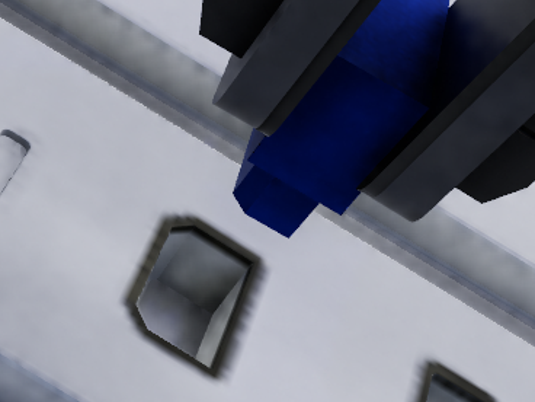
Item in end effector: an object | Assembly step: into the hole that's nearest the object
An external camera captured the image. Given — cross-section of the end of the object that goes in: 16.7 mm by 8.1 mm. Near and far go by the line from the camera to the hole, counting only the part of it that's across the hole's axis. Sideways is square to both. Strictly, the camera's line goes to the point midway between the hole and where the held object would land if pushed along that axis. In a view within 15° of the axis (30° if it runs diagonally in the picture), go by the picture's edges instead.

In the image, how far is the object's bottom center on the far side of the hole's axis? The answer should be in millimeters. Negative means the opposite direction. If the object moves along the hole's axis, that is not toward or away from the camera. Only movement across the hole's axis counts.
2.4

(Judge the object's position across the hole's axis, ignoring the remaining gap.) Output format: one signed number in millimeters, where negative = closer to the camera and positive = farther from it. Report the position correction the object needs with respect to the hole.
-2.4

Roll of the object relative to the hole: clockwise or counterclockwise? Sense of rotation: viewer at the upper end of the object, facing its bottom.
counterclockwise

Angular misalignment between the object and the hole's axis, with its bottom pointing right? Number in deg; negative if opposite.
-1

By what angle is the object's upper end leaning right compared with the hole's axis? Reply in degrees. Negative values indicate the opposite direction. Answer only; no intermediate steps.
1

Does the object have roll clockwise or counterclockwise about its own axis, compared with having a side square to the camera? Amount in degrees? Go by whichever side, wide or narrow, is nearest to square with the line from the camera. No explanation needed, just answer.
14 deg counterclockwise
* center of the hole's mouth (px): (194, 288)
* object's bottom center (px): (272, 176)
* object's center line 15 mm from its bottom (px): (339, 90)
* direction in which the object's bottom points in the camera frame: [-0.42, 0.63, 0.65]
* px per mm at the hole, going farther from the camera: 5.6
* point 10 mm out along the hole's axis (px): (232, 239)
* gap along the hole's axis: 19.3 mm
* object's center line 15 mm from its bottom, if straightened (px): (338, 89)
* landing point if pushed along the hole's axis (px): (197, 273)
